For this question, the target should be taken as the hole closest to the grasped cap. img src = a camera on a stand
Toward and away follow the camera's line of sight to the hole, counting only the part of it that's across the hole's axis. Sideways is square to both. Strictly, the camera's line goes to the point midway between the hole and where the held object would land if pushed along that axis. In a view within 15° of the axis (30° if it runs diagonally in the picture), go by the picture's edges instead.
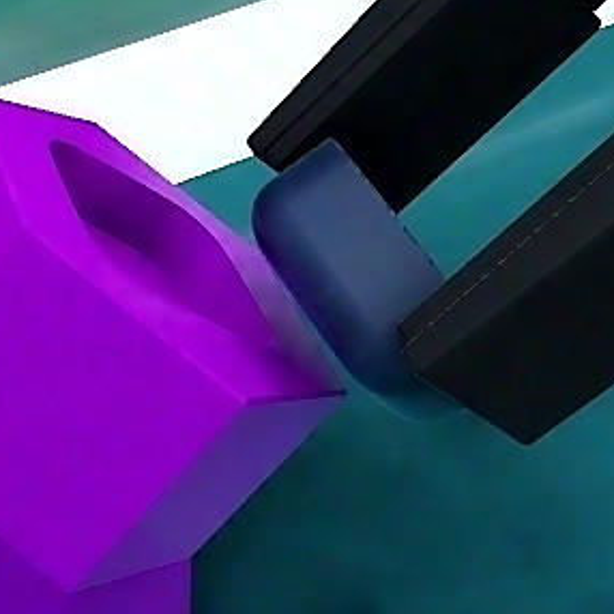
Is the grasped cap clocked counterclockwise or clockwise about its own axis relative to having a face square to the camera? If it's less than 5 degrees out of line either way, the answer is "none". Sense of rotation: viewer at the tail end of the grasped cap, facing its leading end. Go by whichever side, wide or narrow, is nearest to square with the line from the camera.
clockwise
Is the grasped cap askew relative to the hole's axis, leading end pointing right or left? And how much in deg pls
left, 12 degrees
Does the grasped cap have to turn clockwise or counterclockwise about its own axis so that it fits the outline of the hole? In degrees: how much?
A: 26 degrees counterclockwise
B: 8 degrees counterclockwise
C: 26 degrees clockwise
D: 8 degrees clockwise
C
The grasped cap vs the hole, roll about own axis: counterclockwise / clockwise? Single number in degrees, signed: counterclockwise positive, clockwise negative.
+26
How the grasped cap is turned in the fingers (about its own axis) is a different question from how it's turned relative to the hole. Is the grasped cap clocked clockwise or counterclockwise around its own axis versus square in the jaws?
counterclockwise
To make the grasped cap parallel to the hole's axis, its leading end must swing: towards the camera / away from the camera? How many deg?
away, 11 degrees
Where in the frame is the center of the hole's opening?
(159, 239)
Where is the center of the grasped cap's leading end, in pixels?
(320, 326)
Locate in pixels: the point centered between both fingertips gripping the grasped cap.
(380, 279)
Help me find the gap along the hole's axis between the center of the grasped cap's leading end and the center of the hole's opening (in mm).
6 mm
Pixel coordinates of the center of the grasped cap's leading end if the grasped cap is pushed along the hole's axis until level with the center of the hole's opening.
(290, 358)
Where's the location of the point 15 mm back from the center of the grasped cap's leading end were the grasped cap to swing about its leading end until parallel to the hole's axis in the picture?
(402, 239)
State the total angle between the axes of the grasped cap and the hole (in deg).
16 degrees
